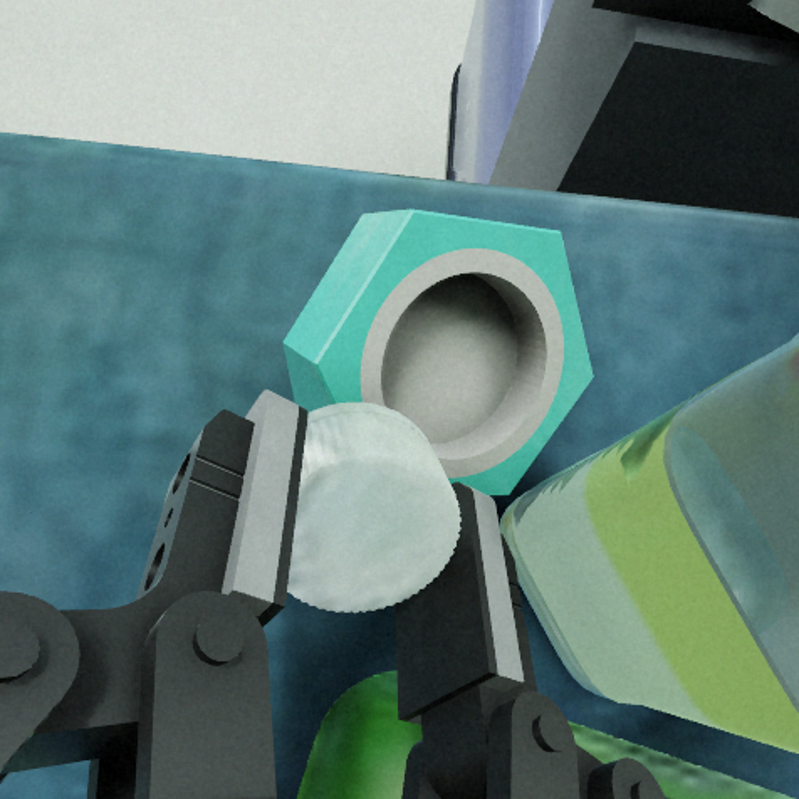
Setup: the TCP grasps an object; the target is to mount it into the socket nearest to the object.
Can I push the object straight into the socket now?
Not yet. Tilt the object's back end 9.3° right and 11.4° up in the image, pivoting on its leading end. Shift the object 25.2 mm right and 17.4 mm up in the image. Then push it straight in.
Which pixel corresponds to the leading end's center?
(348, 483)
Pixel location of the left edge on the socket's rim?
(380, 377)
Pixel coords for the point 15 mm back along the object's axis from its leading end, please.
(362, 533)
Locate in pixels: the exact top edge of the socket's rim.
(473, 272)
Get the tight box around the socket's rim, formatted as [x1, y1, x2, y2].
[381, 272, 546, 459]
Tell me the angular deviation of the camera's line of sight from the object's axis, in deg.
33.4°
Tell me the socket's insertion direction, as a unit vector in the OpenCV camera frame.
[-0.34, -0.39, 0.86]
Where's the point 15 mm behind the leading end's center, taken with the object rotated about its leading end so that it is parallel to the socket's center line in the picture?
(377, 515)
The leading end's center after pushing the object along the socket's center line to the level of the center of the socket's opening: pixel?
(340, 474)
